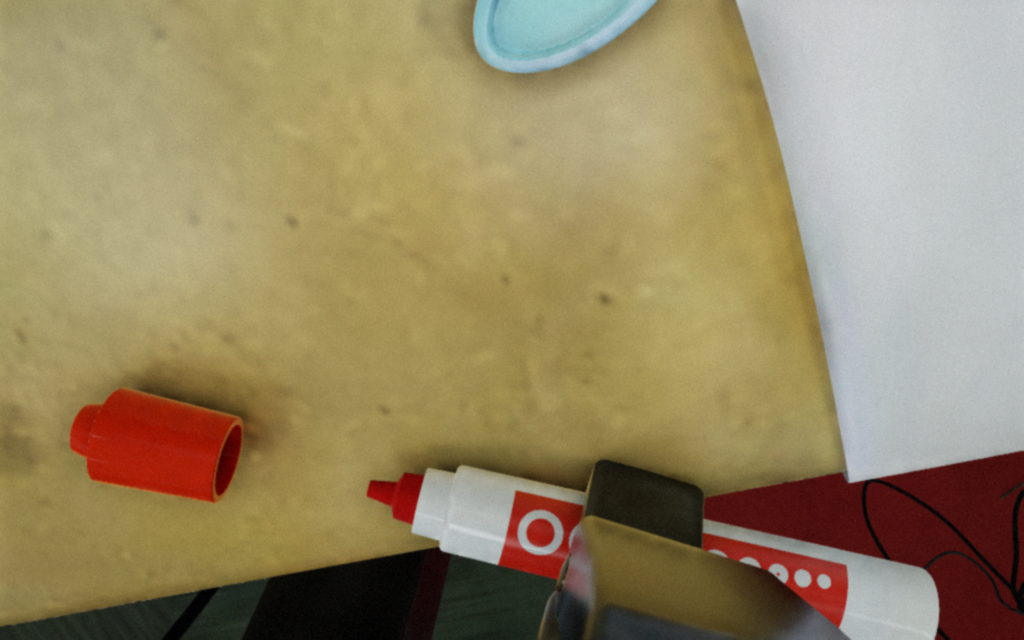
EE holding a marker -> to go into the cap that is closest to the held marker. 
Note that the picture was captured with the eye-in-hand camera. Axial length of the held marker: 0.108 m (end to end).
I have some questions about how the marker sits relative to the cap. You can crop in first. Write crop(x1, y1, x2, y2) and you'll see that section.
crop(100, 210, 530, 640)
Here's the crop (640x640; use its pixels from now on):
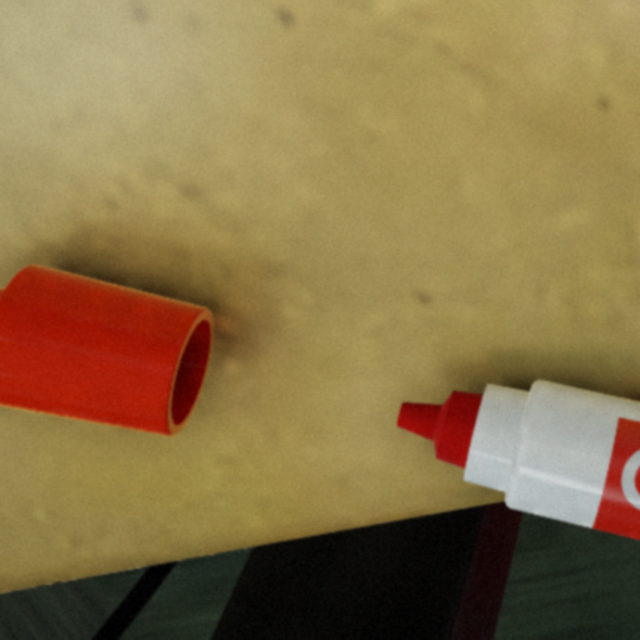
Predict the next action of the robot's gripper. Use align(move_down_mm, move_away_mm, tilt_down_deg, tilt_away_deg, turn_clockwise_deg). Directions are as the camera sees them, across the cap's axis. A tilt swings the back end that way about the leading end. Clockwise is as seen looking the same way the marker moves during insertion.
align(0.4, -2.1, -1, 0, 0)
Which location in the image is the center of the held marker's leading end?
(400, 414)
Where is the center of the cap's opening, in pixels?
(191, 372)
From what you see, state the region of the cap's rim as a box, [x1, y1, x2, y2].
[171, 319, 210, 424]
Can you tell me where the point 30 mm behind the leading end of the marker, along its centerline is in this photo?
(627, 467)
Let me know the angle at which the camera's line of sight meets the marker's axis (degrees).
84°
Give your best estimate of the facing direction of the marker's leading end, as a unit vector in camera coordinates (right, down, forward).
[-0.97, -0.23, -0.01]
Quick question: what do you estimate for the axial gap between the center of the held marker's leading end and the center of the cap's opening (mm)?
26.7 mm
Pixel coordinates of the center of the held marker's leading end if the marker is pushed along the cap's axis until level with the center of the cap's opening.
(196, 370)
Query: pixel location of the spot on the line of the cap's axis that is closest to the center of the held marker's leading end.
(397, 416)
